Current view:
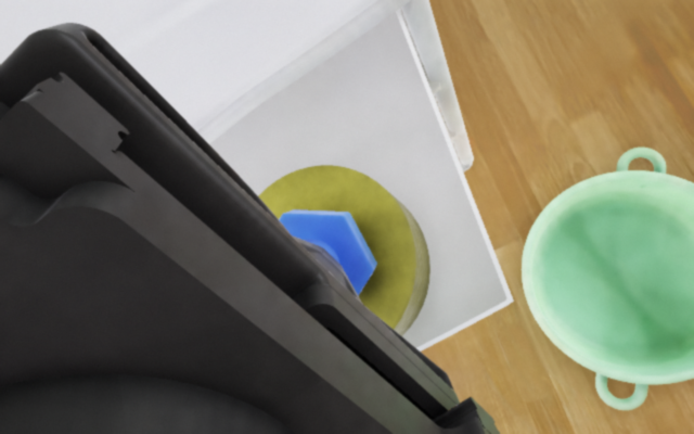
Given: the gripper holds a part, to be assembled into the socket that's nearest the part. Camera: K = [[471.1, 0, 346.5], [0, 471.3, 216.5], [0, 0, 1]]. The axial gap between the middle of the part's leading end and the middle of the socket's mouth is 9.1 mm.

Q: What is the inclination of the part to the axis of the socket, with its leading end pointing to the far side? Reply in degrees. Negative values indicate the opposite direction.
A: +13
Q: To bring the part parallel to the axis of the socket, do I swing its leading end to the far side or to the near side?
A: near side
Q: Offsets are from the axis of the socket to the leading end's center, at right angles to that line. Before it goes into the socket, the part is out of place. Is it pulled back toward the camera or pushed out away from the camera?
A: Pulled back
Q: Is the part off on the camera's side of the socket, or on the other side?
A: the camera's side
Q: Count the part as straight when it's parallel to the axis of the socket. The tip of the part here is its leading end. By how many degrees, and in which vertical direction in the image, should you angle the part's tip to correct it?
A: 14° down
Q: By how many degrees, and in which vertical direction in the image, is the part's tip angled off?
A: 14° up
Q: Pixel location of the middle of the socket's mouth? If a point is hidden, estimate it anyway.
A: [315, 262]
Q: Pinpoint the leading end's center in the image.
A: [320, 260]
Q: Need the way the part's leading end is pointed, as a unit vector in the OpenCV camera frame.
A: [0.17, -0.11, 0.98]
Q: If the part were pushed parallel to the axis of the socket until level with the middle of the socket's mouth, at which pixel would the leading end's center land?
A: [328, 262]
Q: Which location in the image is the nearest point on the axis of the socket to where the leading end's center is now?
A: [307, 261]
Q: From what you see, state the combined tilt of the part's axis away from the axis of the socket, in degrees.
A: 19
